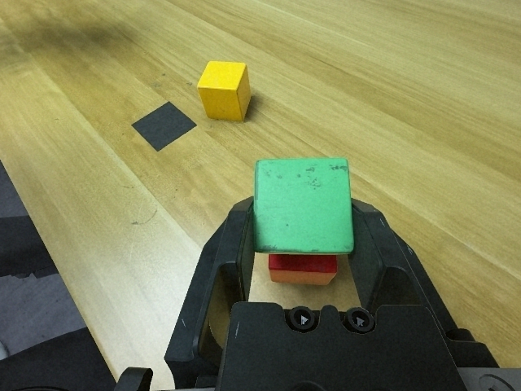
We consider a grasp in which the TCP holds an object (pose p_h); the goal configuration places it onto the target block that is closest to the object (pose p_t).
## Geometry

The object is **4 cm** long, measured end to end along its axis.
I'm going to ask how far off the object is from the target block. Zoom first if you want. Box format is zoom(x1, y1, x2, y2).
zoom(200, 80, 410, 290)
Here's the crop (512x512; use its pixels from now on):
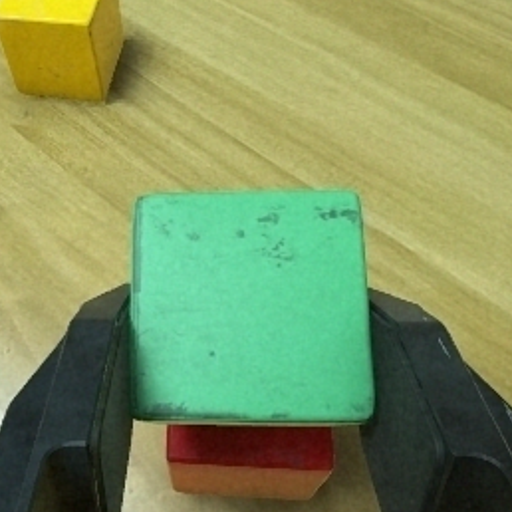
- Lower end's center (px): (236, 336)
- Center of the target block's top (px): (248, 384)
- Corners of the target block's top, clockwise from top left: (172, 311), (325, 315), (337, 470), (164, 461)
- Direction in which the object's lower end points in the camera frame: [0.10, 0.24, 0.97]
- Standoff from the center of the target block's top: 17.0 mm
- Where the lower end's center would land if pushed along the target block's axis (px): (233, 363)
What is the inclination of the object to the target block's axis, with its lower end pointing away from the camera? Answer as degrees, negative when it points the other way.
+15
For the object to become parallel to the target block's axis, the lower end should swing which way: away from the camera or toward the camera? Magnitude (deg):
Toward, 15 degrees
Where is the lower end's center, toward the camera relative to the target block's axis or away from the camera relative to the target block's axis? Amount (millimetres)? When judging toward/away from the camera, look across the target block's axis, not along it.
Away, 4.8 mm
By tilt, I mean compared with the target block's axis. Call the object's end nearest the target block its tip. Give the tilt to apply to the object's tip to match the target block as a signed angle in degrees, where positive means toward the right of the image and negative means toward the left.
+2°
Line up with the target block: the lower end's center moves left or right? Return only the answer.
Right
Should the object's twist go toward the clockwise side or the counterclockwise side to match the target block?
clockwise
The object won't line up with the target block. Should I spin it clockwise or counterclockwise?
Spin it 2° clockwise.
